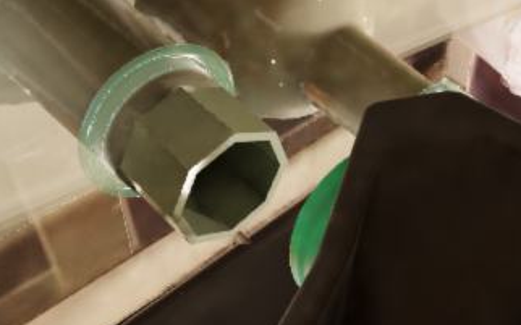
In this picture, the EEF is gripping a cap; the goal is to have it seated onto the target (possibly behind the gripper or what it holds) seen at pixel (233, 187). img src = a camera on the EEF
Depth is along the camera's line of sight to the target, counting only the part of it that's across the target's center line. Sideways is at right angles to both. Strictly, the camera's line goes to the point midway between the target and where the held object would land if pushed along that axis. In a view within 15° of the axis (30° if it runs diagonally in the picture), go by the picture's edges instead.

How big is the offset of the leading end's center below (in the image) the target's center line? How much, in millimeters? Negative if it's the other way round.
-9.0

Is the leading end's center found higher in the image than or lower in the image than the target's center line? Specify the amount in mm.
9.0 mm higher

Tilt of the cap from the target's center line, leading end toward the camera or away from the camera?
Away

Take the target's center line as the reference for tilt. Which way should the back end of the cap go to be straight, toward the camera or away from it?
Away from the camera, by 16.6°.

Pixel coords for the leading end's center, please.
[374, 224]

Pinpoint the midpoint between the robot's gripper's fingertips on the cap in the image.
[443, 171]

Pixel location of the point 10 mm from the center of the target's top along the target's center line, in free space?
[278, 228]

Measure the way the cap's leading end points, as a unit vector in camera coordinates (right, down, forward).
[-0.58, -0.48, 0.66]

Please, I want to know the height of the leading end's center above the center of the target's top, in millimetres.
20.7

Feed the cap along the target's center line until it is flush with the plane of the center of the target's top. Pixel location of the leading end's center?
[274, 140]
